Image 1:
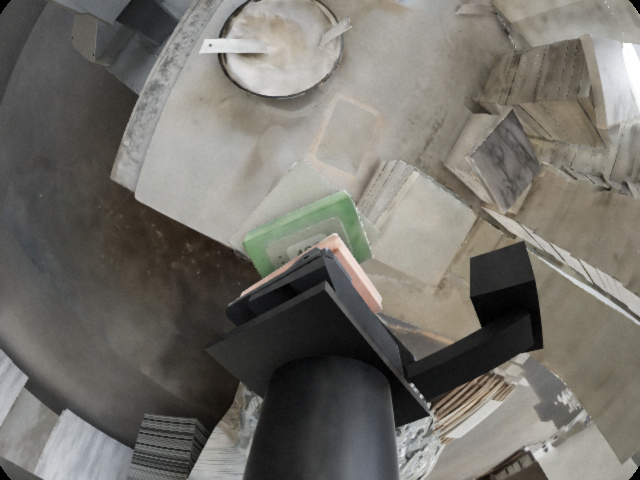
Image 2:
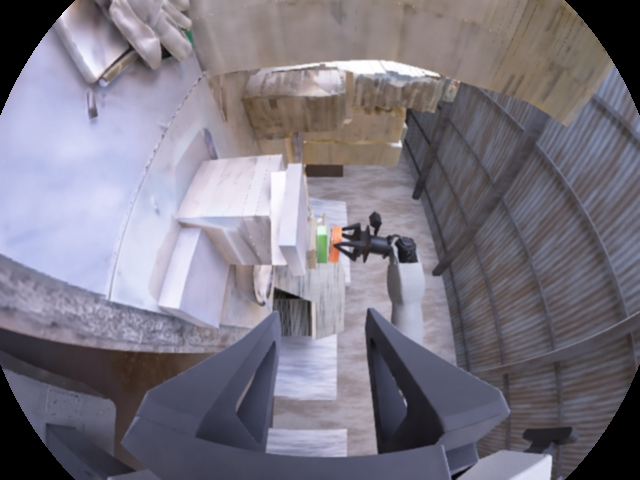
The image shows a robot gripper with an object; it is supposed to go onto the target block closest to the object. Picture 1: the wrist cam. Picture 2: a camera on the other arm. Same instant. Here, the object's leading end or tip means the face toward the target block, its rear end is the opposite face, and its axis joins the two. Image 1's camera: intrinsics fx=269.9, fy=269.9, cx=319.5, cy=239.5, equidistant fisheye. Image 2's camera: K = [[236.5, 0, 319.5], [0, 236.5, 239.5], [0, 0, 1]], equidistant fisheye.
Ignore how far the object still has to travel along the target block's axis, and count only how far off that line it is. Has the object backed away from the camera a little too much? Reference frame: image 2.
Yes
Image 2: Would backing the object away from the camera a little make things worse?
Yes
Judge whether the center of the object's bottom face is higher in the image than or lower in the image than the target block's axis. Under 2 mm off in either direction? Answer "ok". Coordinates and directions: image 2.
ok
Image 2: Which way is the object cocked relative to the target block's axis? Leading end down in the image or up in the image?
up
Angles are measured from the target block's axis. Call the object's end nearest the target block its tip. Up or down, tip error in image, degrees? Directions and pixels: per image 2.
Up 5.8°
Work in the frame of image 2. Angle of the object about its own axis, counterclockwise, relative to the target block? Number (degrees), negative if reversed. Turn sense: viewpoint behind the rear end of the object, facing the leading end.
12.6
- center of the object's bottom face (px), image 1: (307, 291)
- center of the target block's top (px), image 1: (309, 251)
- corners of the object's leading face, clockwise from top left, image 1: (241, 292), (335, 231), (375, 289), (286, 338)
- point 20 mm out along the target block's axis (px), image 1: (311, 262)
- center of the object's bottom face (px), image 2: (329, 244)
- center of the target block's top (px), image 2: (327, 244)
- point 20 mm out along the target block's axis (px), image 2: (334, 244)
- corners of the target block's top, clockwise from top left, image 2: (327, 225), (327, 234), (327, 263), (327, 253)
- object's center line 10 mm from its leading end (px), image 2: (333, 244)
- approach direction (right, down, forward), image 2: [-1.00, 0.00, 0.03]
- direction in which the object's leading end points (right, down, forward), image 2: [-0.99, -0.10, 0.03]
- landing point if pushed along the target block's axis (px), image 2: (327, 244)
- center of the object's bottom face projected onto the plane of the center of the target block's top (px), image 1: (307, 286)
